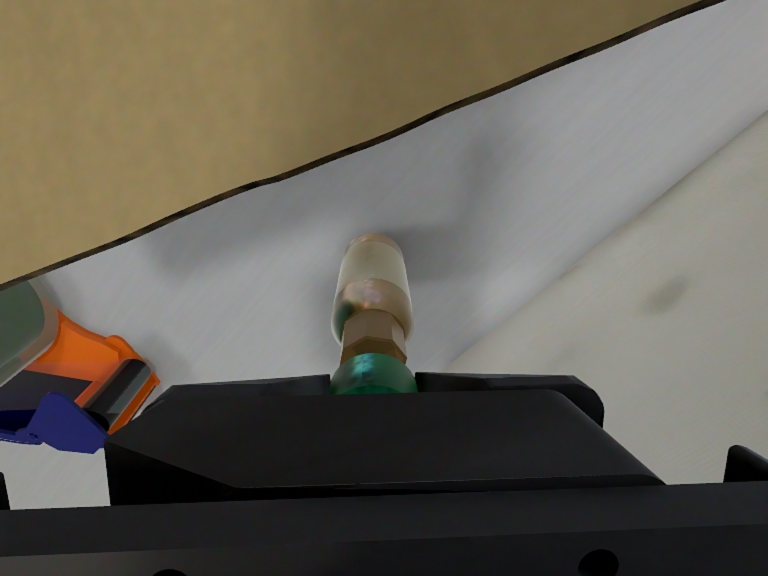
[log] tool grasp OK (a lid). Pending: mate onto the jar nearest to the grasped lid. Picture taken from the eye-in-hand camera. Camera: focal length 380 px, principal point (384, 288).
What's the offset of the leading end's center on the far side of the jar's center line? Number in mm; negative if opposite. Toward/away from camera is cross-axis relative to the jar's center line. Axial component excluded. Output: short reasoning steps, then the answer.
Leading end at (373, 391), jar at (372, 363)
Gap along the axis ≈ 11.5 mm
Pushed straight on, it lands at (373, 371)
Its miss has a component of 7.4 px away from the camera
Scale that way ≈ 2.06 px/mm
Offset = 7.4 / 2.06 = 3.6 mm
=> 3.6
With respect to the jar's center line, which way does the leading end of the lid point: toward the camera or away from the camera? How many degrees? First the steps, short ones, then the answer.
Leading end at (373, 391)
10 mm back along its center line: (374, 408)
If it were straight, that would be at (373, 412)
The difference has a component of 3.8 px toward the camera
At about 2.2 px/mm, that's 3.8 / 2.2 = 1.7 mm
Its tail end leans asin(1.7 / 10) = 10° that way, so its leading end points away from the camera
=> 10° away
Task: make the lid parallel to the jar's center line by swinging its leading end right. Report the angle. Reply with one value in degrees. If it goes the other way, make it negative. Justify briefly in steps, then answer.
Leading end at (373, 391)
10 mm back along its center line: (374, 408)
If it were straight, that would be at (373, 412)
The difference has a component of 0.1 px right
At about 2.96 px/mm, that's 0.1 / 2.96 = 0.0 mm
Its tail end leans asin(0.0 / 10) = 0° that way
=> 0
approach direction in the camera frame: [-0.04, -0.45, 0.89]
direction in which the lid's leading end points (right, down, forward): [-0.04, -0.29, 0.95]
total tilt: 10°
